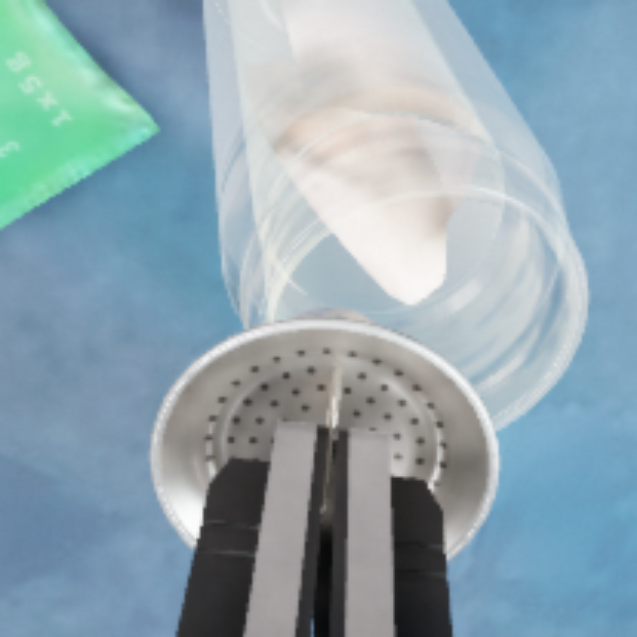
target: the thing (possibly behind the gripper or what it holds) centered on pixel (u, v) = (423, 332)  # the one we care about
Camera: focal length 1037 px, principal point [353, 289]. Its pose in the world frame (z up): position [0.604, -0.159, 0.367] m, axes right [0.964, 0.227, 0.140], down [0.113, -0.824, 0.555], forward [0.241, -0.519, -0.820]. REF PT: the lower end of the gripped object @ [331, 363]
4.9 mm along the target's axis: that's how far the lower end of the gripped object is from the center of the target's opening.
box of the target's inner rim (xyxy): [270, 198, 571, 446]
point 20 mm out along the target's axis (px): [450, 413]
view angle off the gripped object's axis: 32.1°
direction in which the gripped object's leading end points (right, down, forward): [0.02, -0.47, 0.88]
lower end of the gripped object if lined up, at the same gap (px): [429, 350]
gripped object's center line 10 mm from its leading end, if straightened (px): [339, 405]

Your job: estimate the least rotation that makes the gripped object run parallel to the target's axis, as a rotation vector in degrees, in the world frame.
[4, 10, 0]

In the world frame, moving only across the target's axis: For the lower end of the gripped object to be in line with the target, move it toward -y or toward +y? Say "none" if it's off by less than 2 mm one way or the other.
+y

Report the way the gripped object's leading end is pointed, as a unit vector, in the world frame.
[0.18, -0.07, -0.98]

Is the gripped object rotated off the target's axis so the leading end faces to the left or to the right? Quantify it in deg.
right, 7.4°

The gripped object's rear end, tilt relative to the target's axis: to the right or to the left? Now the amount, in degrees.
left, 7.4°

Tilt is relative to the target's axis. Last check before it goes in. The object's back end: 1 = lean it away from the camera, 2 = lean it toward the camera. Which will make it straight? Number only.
1

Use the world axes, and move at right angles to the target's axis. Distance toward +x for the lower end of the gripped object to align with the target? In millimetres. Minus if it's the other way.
14.8

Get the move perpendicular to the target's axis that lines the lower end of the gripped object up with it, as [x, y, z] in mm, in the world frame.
[14.8, 4.5, 0.0]
